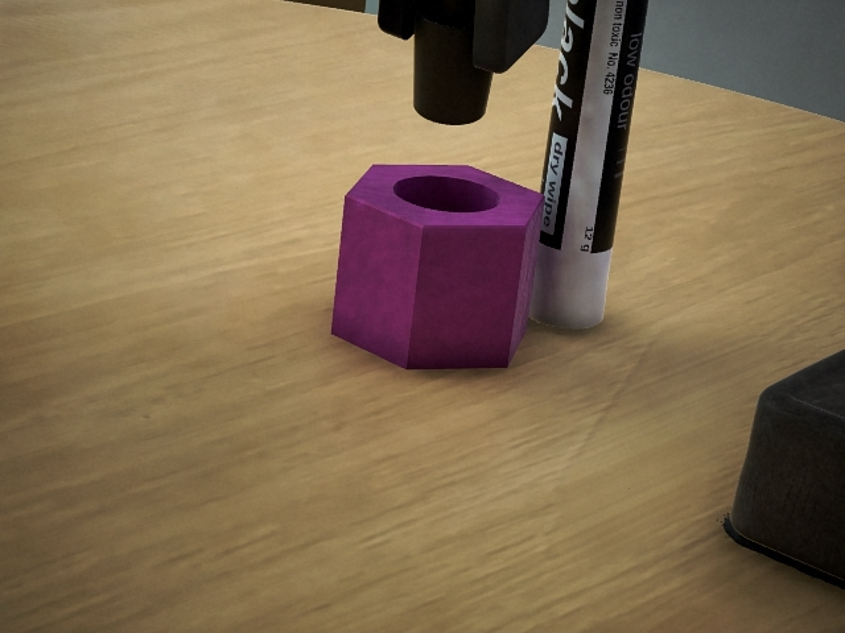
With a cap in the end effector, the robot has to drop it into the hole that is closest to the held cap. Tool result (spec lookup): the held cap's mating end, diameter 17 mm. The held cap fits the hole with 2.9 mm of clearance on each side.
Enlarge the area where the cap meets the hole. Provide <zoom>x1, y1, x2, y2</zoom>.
<zoom>250, 0, 570, 320</zoom>
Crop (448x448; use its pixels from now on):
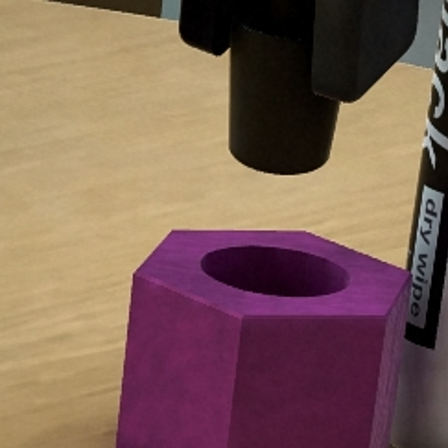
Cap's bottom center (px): (278, 151)
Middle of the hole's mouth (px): (275, 271)
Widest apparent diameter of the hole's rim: 151 px
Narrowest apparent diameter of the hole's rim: 48 px
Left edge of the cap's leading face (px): (227, 145)
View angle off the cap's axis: 62°

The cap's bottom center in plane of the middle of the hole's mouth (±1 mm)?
No
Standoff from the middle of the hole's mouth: 19 mm
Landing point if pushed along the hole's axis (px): (264, 270)

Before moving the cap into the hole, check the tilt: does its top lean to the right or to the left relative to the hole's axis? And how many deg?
1° left

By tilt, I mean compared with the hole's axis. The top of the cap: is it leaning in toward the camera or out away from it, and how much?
In toward the camera, 12 degrees
